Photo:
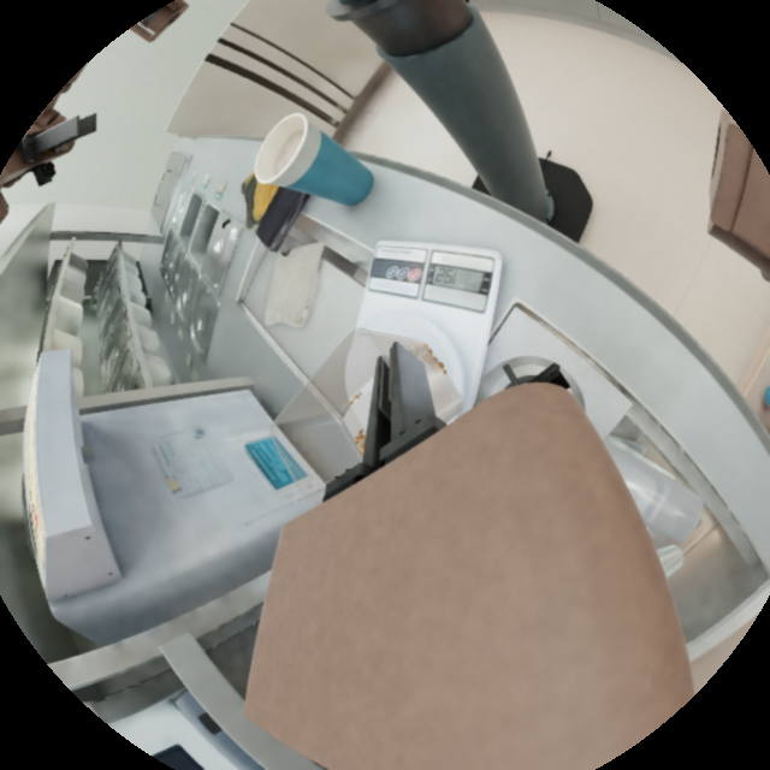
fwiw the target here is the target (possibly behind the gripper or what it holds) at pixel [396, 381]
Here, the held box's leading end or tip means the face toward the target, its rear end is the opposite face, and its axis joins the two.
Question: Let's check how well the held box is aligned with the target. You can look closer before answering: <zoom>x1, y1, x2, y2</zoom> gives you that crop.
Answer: <zoom>260, 250, 580, 570</zoom>
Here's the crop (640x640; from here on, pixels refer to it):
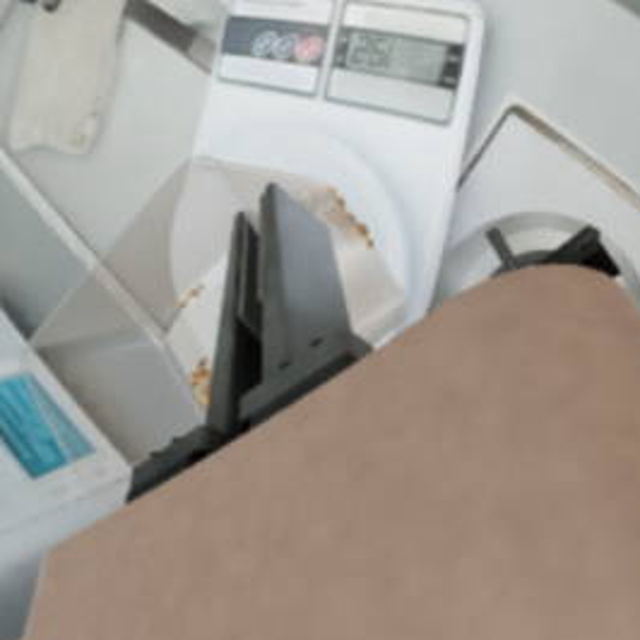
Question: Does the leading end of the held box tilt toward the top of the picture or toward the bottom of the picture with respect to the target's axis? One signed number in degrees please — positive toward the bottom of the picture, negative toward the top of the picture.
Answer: -1
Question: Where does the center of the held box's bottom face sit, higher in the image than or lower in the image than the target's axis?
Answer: Lower
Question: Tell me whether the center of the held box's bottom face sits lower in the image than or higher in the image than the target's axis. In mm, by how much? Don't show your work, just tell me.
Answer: Lower, 26.0 mm
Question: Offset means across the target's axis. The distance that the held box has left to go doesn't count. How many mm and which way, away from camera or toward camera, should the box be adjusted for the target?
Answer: 10.7 mm away from the camera.
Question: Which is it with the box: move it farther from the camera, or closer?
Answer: Move it farther from the camera, 10.7 mm.
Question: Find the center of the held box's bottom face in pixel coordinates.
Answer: (264, 320)
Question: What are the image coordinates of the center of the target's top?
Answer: (273, 262)
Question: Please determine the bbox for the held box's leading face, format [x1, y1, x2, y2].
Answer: [147, 167, 420, 443]
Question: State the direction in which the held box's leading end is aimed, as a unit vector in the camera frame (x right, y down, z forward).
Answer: [0.55, -0.12, 0.83]
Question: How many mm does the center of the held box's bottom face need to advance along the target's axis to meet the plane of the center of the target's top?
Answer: 36.0 mm
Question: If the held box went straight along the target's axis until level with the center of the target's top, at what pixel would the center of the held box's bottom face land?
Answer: (303, 307)
